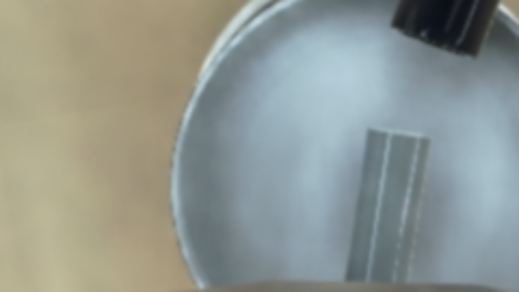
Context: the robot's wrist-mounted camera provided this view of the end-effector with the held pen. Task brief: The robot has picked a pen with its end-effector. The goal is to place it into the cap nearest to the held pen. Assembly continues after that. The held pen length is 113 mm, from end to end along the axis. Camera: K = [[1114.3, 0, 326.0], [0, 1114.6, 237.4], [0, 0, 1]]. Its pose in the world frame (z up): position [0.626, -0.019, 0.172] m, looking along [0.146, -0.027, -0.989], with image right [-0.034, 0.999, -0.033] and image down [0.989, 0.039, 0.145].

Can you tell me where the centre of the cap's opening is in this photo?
(433, 43)

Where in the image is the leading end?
(399, 132)

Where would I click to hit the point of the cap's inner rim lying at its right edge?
(469, 57)

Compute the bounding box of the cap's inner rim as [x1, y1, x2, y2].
[397, 30, 468, 57]

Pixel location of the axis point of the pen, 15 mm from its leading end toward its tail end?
(382, 238)

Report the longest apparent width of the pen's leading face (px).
65 px

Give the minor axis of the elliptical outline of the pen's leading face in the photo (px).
4 px

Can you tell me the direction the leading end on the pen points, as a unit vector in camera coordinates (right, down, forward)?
[0.15, -0.98, -0.16]

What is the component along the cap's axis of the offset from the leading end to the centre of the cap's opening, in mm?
12.9 mm

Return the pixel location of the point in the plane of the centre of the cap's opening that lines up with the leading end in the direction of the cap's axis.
(433, 43)

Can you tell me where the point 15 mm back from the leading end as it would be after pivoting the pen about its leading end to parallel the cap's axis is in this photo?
(361, 232)

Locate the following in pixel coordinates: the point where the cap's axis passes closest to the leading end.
(399, 132)

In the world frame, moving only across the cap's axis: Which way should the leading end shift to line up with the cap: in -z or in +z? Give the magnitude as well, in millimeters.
Hard to tell from this view: probably between 12.0 mm -z and 8.0 mm +z. I'd look again from closer, or from another side.

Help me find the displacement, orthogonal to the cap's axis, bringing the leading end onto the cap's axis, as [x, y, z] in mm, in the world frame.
[0.0, 0.0, 0.0]

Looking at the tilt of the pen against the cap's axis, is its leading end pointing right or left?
Left

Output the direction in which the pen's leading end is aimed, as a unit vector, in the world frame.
[-0.99, 0.11, 0.01]

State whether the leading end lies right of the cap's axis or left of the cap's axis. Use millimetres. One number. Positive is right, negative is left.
0.0

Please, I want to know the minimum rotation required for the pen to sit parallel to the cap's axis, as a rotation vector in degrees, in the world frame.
[0, 0, -12]
